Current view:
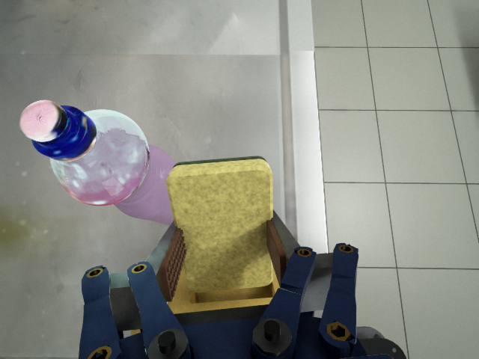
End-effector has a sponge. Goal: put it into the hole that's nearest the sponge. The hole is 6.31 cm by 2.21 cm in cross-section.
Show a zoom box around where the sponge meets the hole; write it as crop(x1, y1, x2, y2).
crop(110, 120, 340, 350)
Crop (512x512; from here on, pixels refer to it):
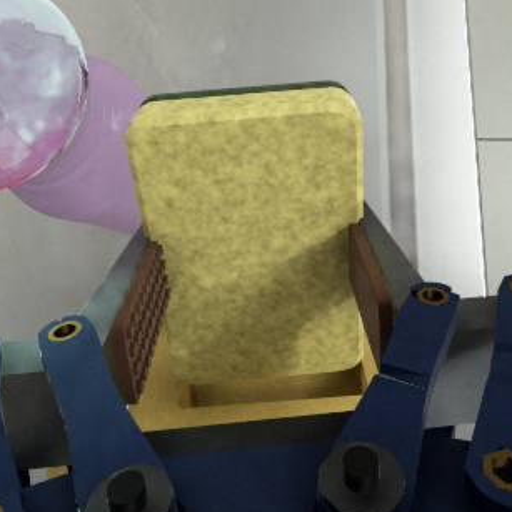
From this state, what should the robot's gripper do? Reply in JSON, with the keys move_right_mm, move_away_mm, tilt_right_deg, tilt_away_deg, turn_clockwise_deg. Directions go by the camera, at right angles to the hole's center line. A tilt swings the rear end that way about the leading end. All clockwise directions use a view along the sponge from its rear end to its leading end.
{"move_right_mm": 0.5, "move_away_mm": -2.2, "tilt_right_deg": 1, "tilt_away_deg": 12, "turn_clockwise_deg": 1}
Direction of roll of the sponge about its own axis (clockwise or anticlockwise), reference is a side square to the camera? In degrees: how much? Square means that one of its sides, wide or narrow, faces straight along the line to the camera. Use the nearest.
clockwise, 3 degrees
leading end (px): (270, 356)
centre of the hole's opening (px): (273, 378)
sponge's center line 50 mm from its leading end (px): (257, 237)
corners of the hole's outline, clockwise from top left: (187, 365), (359, 351), (370, 394), (176, 409)
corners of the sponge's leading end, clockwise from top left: (191, 342), (346, 327), (356, 372), (184, 389)
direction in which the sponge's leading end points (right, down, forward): [0.06, 0.91, 0.41]
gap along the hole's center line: 7.3 mm
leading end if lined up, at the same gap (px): (272, 360)
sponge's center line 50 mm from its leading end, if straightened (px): (258, 221)
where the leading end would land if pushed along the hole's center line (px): (271, 374)
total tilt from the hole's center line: 12 degrees
